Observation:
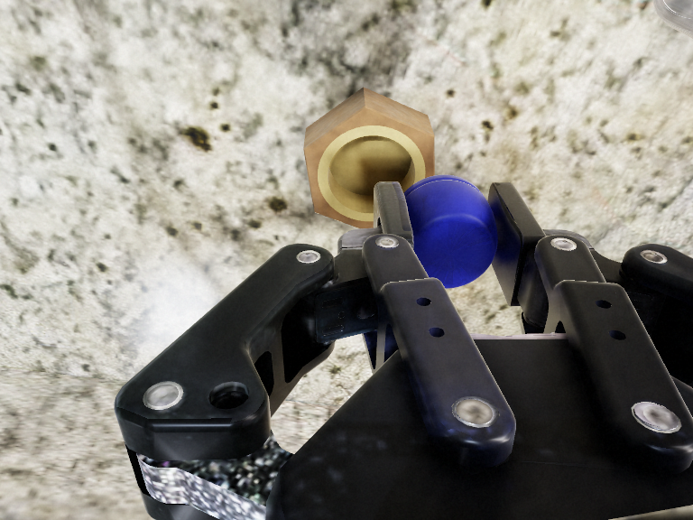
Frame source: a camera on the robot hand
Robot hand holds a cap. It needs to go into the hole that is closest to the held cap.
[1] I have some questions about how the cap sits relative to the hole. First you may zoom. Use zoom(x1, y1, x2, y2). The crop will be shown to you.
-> zoom(200, 20, 560, 380)
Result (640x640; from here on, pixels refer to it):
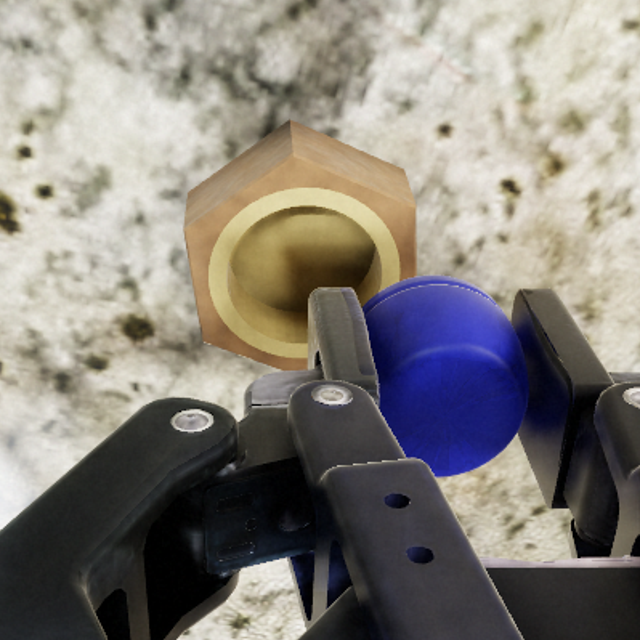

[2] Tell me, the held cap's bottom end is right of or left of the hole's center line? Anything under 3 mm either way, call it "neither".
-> Right

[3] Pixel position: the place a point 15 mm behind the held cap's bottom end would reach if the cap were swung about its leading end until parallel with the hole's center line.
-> (437, 395)

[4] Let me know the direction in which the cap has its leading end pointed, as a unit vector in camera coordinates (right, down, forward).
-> [-0.01, -0.55, 0.84]

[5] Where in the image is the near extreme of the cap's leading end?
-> (413, 273)

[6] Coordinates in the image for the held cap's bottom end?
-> (424, 347)

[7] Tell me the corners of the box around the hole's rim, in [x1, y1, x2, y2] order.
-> [226, 205, 382, 343]

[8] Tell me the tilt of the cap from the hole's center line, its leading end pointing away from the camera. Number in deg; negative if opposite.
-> 5

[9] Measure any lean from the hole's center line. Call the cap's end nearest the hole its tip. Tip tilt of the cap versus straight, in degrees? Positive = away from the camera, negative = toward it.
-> +5°

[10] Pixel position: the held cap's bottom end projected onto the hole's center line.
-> (311, 359)

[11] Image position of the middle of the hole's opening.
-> (304, 278)

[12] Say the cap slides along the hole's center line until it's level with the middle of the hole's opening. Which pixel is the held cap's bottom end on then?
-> (402, 266)

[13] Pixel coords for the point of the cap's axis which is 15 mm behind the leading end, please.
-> (437, 389)
